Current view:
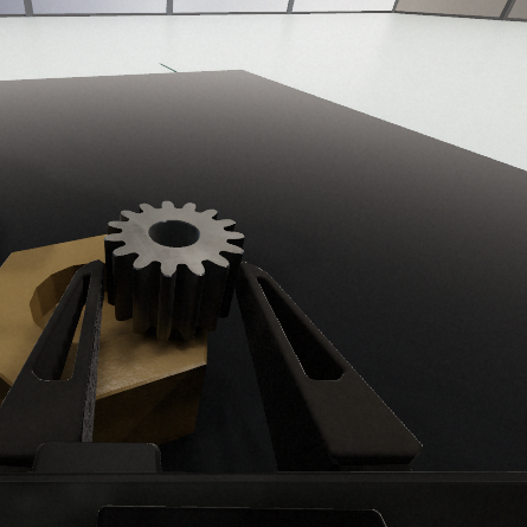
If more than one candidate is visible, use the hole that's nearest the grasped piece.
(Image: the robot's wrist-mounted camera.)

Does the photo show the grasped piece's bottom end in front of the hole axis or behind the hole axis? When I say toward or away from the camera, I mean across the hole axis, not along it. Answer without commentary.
in front

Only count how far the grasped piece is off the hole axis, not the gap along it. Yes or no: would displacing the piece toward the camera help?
No

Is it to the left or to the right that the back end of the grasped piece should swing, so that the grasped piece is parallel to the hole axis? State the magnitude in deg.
left, 0.7°

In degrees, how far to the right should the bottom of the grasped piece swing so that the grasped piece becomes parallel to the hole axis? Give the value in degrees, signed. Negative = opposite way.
0.7
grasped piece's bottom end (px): [168, 296]
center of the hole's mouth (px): [92, 297]
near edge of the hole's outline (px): [87, 343]
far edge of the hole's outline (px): [95, 262]
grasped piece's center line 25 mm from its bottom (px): [174, 234]
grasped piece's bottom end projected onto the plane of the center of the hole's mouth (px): [168, 306]
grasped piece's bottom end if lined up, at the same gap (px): [91, 287]
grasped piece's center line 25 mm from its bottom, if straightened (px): [172, 233]
